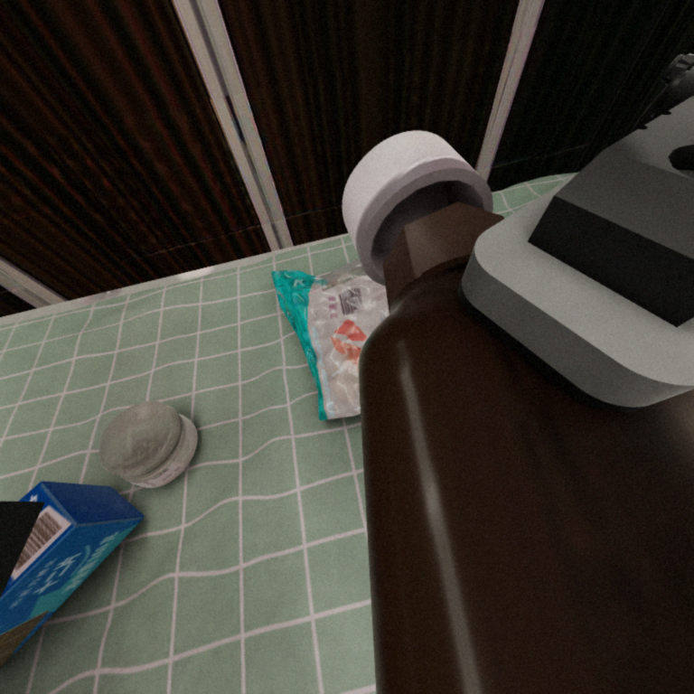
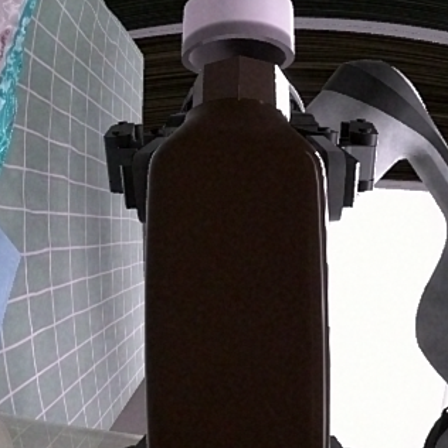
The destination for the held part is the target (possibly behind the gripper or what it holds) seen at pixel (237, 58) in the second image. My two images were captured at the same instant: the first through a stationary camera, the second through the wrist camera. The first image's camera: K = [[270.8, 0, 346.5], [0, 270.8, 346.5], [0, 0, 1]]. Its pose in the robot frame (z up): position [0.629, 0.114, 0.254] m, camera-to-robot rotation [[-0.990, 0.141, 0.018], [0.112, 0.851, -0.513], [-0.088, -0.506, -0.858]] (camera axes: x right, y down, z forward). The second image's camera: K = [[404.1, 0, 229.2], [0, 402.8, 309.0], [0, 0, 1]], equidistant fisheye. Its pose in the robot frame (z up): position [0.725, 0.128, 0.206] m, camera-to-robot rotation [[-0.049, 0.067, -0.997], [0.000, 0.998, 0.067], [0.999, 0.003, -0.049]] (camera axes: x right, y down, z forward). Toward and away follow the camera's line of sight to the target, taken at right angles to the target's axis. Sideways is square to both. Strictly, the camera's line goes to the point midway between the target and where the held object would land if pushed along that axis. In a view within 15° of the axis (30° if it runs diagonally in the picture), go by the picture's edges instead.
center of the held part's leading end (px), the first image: [442, 258]
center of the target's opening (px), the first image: [426, 240]
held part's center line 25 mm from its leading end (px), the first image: [467, 341]
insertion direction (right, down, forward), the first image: [-0.25, -0.82, 0.51]
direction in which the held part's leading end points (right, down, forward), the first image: [-0.03, -0.86, 0.51]
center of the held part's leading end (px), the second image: [240, 81]
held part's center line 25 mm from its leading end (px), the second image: [240, 148]
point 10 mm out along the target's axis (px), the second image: [238, 84]
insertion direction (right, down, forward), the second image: [-0.01, -0.98, -0.21]
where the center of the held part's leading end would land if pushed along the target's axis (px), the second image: [240, 58]
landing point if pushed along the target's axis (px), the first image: [428, 237]

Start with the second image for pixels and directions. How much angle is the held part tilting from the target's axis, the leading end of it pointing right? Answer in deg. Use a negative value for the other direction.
1

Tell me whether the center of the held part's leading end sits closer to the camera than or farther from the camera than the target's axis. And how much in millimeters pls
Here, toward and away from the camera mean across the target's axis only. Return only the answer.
0.5 mm farther

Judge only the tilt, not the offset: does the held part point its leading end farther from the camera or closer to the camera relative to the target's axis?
farther

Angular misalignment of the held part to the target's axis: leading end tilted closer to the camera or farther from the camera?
farther

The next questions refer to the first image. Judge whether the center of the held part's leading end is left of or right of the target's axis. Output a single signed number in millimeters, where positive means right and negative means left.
0.9

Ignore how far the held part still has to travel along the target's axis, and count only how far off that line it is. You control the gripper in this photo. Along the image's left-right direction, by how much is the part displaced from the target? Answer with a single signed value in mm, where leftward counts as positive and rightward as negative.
-0.9 mm
